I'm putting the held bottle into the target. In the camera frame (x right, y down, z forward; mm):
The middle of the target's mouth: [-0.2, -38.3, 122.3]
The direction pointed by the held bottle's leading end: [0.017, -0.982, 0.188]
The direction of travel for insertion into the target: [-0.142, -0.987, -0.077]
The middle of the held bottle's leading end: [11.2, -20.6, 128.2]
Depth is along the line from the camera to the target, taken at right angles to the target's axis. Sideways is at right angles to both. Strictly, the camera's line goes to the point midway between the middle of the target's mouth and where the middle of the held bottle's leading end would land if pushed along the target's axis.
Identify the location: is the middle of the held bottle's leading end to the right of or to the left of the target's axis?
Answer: right
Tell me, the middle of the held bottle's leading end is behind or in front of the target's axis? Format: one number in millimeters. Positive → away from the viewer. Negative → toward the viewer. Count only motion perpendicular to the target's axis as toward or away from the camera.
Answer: +5.0
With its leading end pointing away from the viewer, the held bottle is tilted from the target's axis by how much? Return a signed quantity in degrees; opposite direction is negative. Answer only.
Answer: +16
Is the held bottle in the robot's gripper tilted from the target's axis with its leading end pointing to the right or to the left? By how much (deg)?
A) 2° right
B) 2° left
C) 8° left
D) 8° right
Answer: D
